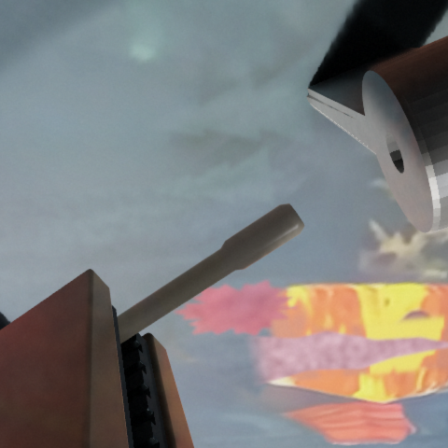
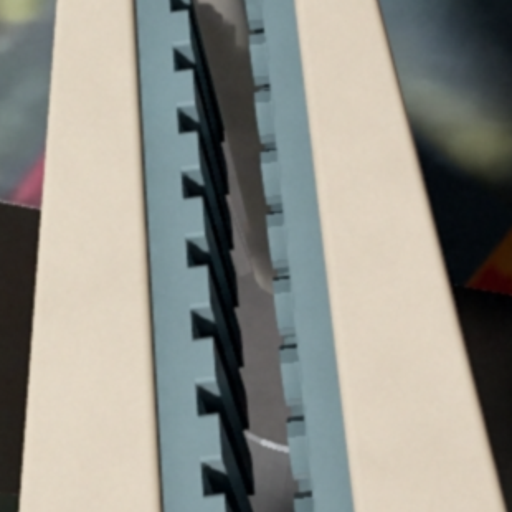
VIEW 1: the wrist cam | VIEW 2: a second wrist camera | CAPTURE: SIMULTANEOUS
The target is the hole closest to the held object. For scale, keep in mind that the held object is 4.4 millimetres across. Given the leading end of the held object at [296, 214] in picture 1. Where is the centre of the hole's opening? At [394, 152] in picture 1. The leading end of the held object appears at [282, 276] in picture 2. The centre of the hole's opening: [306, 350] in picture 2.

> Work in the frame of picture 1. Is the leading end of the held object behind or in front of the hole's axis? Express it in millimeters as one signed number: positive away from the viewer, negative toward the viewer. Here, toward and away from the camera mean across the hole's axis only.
1
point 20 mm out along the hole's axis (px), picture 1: [227, 214]
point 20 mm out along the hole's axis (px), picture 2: [330, 216]
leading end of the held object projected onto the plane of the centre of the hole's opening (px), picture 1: [400, 177]
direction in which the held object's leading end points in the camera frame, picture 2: [0.07, 0.53, 0.85]
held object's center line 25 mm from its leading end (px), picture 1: [133, 320]
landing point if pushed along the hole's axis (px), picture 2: [270, 354]
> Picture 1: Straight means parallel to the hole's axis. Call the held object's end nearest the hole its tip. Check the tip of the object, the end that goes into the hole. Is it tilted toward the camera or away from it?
Away from it
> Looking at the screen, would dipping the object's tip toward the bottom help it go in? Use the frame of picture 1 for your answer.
Yes
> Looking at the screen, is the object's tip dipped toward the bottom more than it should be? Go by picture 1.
No
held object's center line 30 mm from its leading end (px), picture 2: [240, 88]
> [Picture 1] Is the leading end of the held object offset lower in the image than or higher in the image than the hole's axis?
lower
